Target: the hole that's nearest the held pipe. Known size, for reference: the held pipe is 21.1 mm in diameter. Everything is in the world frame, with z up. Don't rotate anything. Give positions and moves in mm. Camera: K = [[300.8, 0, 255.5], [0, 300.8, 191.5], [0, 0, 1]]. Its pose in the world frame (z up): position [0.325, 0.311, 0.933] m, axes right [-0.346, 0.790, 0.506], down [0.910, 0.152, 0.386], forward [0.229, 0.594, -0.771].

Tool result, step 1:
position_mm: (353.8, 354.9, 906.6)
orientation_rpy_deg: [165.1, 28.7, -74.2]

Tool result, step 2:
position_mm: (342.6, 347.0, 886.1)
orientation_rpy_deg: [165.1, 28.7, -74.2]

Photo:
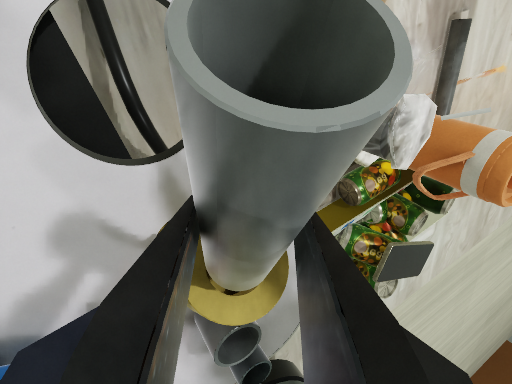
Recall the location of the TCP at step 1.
(353.8, 354.9, 906.6)
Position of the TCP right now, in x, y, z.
(342.6, 347.0, 886.1)
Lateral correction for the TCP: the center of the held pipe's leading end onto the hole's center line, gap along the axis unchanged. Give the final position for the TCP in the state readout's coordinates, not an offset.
(343.0, 349.0, 887.4)
